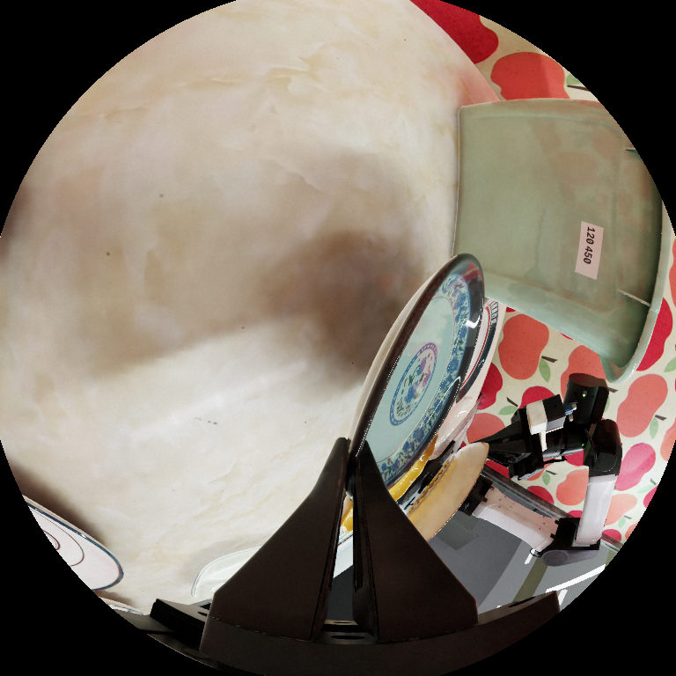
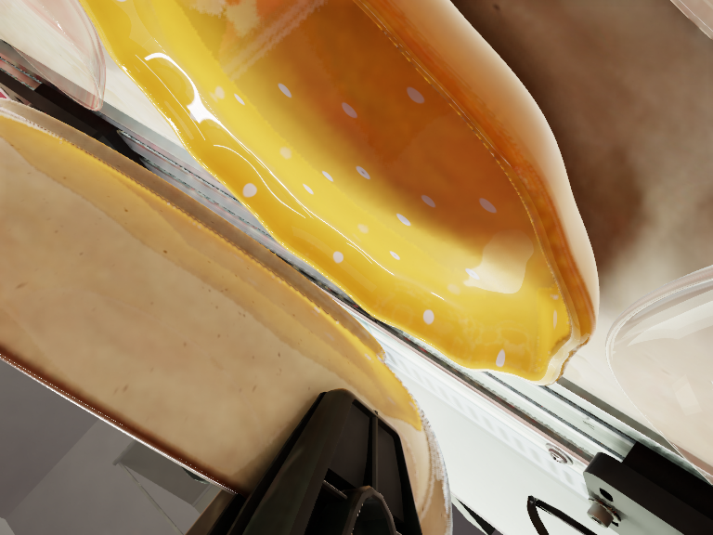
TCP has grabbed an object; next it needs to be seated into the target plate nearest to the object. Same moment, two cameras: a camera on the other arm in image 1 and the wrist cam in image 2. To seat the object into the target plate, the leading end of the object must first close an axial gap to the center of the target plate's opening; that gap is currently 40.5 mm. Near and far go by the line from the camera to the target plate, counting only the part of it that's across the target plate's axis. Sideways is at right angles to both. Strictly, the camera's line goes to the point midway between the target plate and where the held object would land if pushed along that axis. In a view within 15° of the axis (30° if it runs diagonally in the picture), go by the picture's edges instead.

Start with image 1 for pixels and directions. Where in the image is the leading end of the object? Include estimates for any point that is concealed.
(429, 485)
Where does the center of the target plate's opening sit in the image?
(395, 485)
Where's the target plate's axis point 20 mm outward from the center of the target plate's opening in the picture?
(405, 493)
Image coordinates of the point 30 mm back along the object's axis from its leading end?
(447, 497)
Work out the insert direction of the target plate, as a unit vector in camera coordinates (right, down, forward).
[-0.63, -0.35, 0.69]
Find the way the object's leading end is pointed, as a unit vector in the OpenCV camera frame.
[-0.71, -0.42, 0.57]
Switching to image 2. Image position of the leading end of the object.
(196, 243)
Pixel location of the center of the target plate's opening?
(293, 161)
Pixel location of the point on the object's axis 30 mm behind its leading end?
(124, 350)
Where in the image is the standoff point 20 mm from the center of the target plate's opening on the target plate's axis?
(247, 209)
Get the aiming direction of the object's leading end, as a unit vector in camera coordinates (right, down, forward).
[0.52, -0.83, 0.21]
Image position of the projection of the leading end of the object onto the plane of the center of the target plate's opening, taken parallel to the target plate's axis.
(308, 128)
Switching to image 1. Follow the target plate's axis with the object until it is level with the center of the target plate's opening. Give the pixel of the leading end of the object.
(407, 469)
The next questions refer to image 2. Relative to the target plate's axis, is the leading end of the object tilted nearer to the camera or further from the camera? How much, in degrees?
0°
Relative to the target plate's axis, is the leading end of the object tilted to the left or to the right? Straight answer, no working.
left
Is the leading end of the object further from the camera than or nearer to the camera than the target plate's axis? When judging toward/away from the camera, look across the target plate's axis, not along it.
nearer
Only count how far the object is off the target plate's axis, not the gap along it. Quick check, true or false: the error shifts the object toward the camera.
True
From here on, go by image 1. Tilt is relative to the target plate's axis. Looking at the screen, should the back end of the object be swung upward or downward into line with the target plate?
downward
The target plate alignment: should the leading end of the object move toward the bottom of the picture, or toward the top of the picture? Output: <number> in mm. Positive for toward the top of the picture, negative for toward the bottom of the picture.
-28.1
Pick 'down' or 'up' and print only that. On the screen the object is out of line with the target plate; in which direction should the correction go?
down
